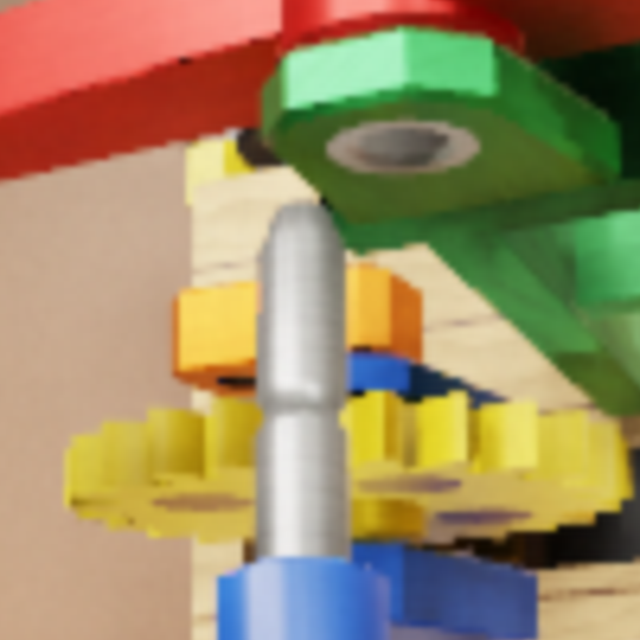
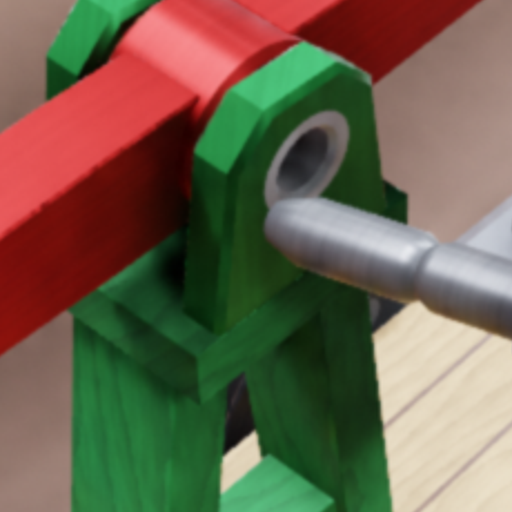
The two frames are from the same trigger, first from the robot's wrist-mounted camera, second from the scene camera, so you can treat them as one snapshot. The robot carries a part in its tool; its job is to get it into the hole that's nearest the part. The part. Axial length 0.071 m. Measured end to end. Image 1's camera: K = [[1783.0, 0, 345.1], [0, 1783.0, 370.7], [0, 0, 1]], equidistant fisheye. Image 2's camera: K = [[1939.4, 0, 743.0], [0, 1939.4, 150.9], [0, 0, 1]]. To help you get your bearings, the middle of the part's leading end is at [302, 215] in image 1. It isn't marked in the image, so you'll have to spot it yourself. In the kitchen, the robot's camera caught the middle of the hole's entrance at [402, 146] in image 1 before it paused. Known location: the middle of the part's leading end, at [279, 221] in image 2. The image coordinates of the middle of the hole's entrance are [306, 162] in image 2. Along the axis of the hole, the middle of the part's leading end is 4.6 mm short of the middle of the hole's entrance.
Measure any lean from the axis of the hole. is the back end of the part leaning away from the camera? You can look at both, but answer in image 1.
no
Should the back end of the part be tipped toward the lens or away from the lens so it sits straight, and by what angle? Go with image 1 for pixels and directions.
Away from the lens, 14.1°
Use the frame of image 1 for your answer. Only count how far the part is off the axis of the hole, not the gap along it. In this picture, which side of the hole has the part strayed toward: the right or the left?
It has strayed toward the left.
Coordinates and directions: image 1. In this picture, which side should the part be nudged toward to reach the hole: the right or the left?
It should be nudged toward the right.
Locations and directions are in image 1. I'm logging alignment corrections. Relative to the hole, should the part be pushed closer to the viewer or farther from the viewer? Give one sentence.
It should be pushed closer to the viewer.
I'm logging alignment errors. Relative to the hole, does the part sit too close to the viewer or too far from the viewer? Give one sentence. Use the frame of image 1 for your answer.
It sits too far from the viewer.
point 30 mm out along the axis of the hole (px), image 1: [413, 525]
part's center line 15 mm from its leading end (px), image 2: [404, 263]
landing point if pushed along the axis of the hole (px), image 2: [244, 198]
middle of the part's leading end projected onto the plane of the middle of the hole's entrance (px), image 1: [301, 161]
